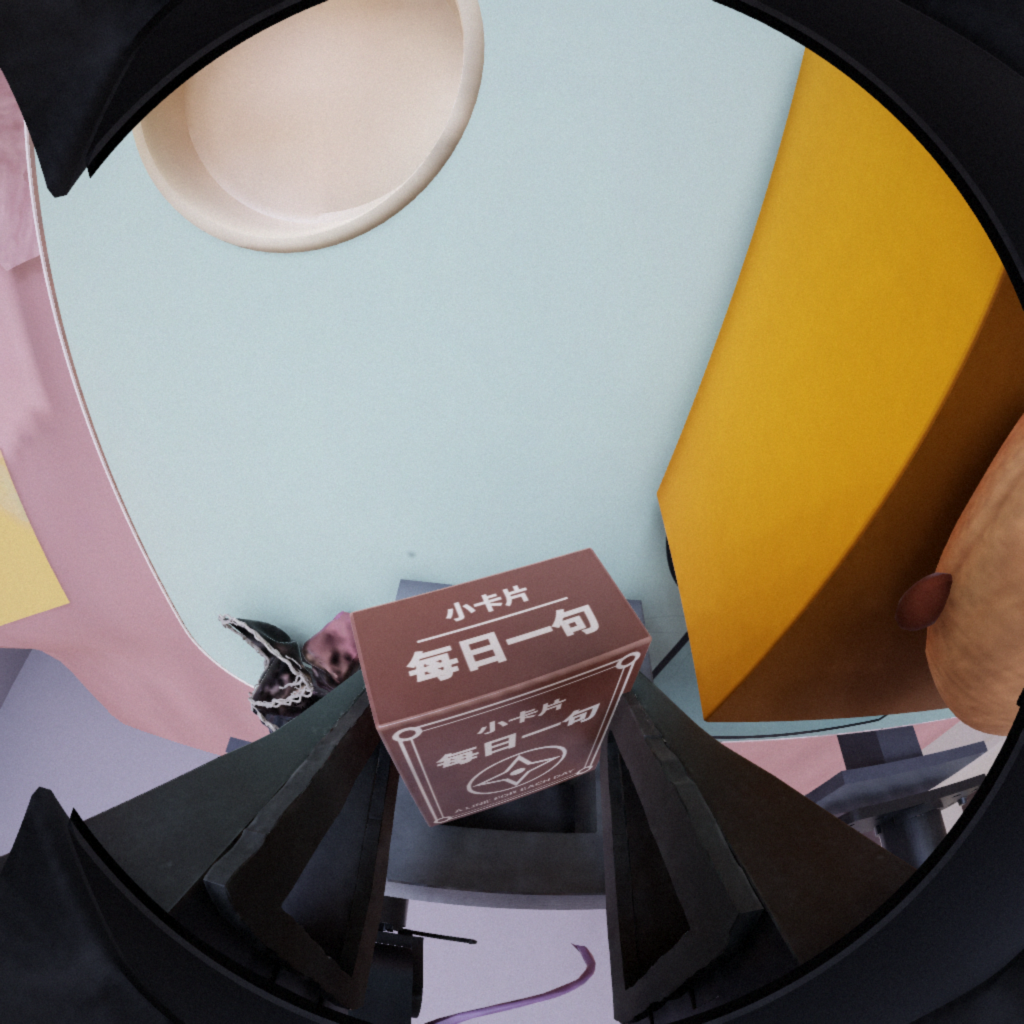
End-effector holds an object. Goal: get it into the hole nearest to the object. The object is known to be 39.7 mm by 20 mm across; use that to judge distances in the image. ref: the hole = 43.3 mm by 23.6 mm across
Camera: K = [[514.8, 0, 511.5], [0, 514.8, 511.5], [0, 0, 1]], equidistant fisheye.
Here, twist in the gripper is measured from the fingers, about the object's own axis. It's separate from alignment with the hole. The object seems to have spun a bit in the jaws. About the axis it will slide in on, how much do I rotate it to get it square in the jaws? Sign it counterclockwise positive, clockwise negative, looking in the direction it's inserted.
-23°
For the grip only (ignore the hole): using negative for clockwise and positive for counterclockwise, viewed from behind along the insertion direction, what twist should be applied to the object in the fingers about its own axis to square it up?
-23°
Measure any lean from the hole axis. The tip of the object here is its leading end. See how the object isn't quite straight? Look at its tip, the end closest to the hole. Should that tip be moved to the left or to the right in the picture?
Left
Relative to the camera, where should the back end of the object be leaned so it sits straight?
Away from the camera
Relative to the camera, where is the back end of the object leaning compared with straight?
Toward the camera
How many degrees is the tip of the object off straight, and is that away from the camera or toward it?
2°, away from the camera
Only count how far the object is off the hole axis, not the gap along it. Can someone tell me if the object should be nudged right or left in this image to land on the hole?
It should be nudged right.
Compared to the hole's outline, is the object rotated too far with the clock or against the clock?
against
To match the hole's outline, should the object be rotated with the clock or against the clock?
with
